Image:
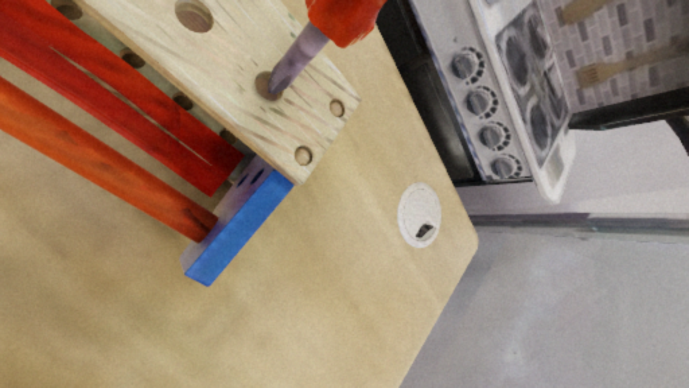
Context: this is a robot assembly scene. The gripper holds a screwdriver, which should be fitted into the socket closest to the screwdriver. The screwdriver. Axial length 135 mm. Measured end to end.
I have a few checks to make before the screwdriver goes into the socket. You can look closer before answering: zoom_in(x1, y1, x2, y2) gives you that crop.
zoom_in(200, 20, 340, 160)
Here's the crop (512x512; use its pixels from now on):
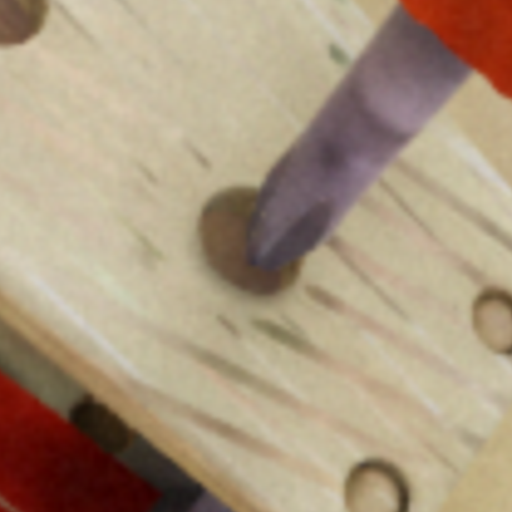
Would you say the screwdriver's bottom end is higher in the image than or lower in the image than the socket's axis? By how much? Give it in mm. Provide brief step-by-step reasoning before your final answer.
Bottom at (257, 255), socket at (253, 239)
Gap along the axis ≈ 1.4 mm
Pushed straight in, it lands at (254, 259)
Its miss has a component of 19.8 px toward the bottom of the picture
Scale that way ≈ 7.11 px/mm
Offset = 19.8 / 7.11 = 2.8 mm
=> Lower, 2.8 mm
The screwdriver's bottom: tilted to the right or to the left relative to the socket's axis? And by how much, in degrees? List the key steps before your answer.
Bottom at (257, 255)
50 mm back along its center line: (457, 12)
If it were straight, that would be at (436, 62)
The difference has a component of 25.3 px to the right
At about 10.01 px/mm, that's 25.3 / 10.01 = 2.5 mm
Its rear end leans asin(2.5 / 50) = 3° that way, so its bottom points to the left
=> Left, 3 degrees
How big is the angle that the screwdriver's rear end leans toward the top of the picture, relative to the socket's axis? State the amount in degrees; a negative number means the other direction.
7
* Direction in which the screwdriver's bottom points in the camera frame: [-0.60, 0.16, 0.78]
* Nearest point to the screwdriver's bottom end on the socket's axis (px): (257, 235)
